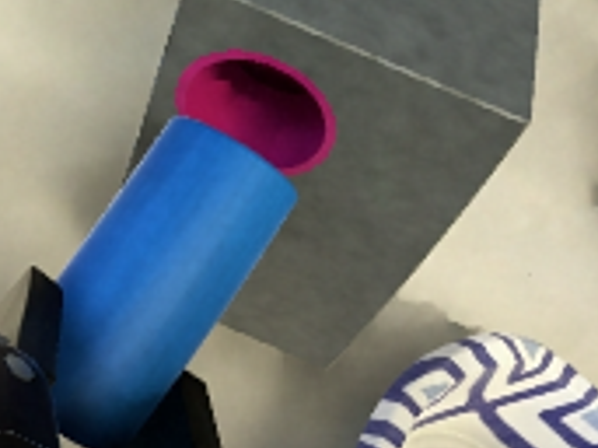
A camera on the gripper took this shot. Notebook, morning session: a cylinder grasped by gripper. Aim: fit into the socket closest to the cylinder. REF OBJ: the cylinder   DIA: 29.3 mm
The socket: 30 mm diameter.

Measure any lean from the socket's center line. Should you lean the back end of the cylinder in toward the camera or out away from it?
toward
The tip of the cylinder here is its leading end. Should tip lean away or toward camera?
away
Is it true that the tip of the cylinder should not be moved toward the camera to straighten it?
Yes
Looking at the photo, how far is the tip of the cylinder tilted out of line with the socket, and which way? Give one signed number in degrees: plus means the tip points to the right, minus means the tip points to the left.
8°
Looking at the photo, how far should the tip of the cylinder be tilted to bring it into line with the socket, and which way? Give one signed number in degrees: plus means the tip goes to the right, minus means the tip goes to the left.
-8°
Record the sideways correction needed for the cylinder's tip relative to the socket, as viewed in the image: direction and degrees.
Left, 8°
